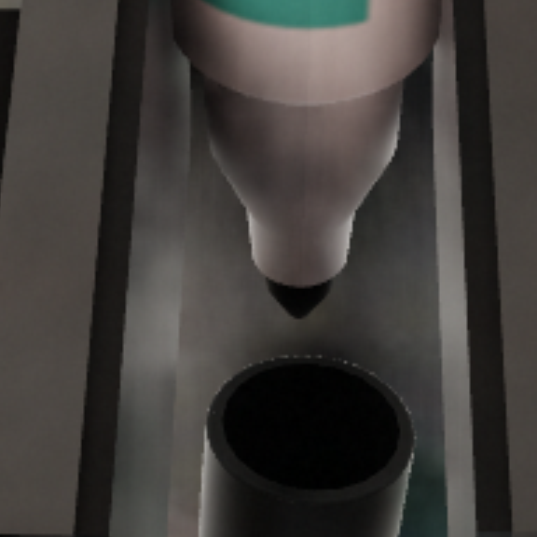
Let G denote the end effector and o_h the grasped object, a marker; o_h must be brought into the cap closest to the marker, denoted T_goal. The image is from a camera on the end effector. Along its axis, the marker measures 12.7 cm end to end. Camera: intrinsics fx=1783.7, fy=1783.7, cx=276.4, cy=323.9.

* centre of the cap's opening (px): [311, 424]
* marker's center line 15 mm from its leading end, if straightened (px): [317, 136]
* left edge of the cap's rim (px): [222, 414]
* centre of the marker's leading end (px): [298, 310]
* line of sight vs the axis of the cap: 45 degrees
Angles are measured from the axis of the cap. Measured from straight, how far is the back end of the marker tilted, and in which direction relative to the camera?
8°, toward the camera
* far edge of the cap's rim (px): [317, 364]
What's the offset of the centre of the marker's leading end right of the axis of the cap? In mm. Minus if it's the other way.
-1.9
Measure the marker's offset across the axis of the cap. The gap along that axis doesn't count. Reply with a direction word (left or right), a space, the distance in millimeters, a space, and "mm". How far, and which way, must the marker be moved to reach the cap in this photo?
right 1.9 mm
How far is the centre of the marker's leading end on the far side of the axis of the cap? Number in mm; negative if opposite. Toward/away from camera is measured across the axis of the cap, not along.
+2.4
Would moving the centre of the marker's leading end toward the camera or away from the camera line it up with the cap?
toward
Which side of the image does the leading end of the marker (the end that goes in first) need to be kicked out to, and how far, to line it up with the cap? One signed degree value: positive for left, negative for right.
3°
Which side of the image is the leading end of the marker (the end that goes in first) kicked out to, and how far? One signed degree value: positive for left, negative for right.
-3°
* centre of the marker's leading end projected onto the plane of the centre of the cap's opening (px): [288, 398]
